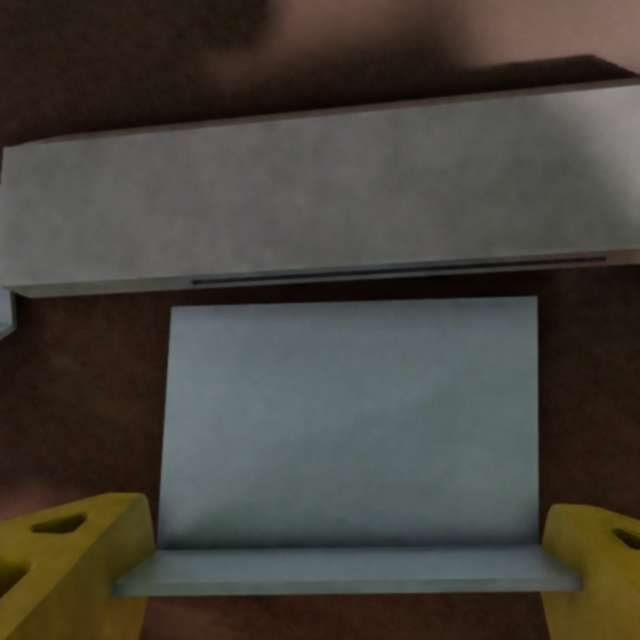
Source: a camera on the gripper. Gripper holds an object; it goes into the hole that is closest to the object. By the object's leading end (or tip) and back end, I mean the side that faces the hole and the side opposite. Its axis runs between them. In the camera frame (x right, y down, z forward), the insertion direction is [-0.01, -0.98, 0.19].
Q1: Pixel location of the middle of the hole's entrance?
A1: (388, 271)
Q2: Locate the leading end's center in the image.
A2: (352, 302)
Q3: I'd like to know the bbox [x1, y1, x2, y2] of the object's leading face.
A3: [171, 296, 537, 308]
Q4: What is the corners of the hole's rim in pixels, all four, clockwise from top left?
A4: (186, 280), (610, 256), (606, 261), (192, 284)
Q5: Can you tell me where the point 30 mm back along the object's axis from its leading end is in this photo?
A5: (358, 502)
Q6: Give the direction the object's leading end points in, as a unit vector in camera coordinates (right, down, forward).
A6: [-0.02, -0.99, 0.13]
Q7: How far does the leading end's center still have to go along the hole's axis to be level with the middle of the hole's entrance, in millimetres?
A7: 1.8 mm
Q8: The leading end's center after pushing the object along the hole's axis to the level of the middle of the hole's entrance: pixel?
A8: (352, 290)
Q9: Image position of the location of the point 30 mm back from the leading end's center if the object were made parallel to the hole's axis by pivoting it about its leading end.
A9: (356, 504)
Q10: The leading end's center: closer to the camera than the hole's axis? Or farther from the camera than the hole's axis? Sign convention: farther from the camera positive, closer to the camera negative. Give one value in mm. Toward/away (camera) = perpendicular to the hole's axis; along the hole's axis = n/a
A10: +10.8
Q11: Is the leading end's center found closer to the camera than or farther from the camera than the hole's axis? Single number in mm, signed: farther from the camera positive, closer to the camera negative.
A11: +10.8
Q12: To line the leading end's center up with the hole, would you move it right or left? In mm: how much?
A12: Right, 5.3 mm
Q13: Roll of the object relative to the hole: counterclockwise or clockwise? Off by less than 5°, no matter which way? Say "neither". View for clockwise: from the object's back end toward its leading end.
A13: Clockwise
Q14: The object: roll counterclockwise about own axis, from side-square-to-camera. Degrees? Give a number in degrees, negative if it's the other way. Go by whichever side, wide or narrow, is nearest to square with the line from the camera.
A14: -1
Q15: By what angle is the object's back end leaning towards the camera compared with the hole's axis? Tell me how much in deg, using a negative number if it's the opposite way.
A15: -4
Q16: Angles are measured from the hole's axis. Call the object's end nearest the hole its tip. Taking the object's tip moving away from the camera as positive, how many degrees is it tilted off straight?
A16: -4°
